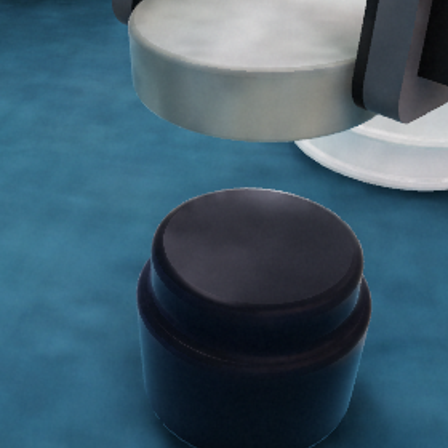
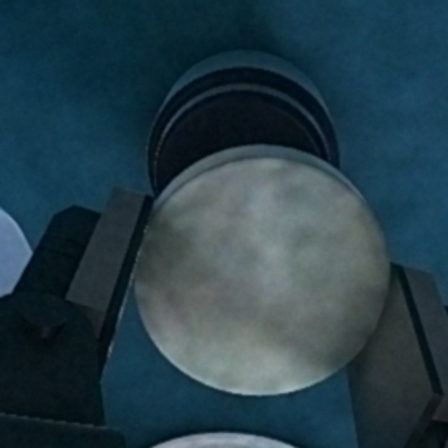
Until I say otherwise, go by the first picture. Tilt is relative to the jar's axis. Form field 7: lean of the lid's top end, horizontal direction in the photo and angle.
Left, 4°
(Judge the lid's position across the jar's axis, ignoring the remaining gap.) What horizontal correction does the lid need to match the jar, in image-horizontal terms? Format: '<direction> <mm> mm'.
right 1.2 mm
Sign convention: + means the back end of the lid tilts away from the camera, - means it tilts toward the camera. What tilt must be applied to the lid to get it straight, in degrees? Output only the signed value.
+4
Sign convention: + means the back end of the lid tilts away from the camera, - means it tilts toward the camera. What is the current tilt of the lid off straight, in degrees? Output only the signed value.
-4
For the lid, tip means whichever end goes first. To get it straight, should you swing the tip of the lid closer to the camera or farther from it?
closer
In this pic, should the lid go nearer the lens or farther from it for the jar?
Nearer
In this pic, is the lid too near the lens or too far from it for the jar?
Too far
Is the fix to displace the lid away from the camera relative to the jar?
No
